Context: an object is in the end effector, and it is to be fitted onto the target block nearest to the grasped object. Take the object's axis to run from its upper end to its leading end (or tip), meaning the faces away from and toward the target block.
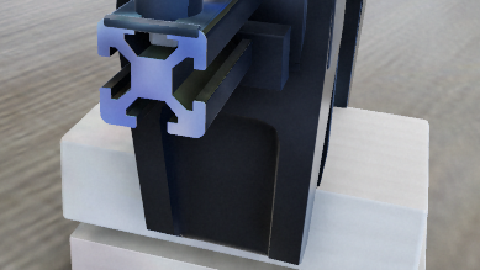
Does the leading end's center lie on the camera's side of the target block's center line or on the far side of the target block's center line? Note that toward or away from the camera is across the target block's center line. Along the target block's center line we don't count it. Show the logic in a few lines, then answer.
Leading end at (250, 204), target block at (258, 217)
Gap along the axis ≈ 1.9 mm
Pushed straight on, it lands at (249, 212)
Its miss has a component of 3.6 px away from the camera
Scale that way ≈ 3.51 px/mm
Offset = 3.6 / 3.51 = 1.0 mm
Answer: Far side
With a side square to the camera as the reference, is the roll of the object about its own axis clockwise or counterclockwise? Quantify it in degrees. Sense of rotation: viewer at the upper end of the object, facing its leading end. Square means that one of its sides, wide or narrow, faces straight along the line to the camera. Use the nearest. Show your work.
Across its leading end, its midline runs from (99, 174) to (416, 237)
Square to the camera, that would run from (86, 194) to (412, 214)
So it's rolled about 13° clockwise
Answer: Clockwise, 13°
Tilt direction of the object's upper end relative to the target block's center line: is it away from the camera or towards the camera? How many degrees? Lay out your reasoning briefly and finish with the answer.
Leading end at (250, 204)
10 mm back along its center line: (253, 156)
If it were straight, that would be at (252, 157)
The difference has a component of 0.6 px away from the camera
At about 3.15 px/mm, that's 0.6 / 3.15 = 0.2 mm
Its upper end leans asin(0.2 / 10) = 1° that way, so its leading end points towards the camera
Answer: Away, 1°
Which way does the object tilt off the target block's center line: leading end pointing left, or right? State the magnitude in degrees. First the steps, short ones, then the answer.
Leading end at (250, 204)
10 mm back along its center line: (253, 156)
If it were straight, that would be at (252, 157)
The difference has a component of 0.9 px right
At about 5.63 px/mm, that's 0.9 / 5.63 = 0.2 mm
Its upper end leans asin(0.2 / 10) = 1° that way, so its leading end points left
Answer: Left, 1°
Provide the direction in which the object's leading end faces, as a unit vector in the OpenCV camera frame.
[-0.07, 0.95, 0.32]
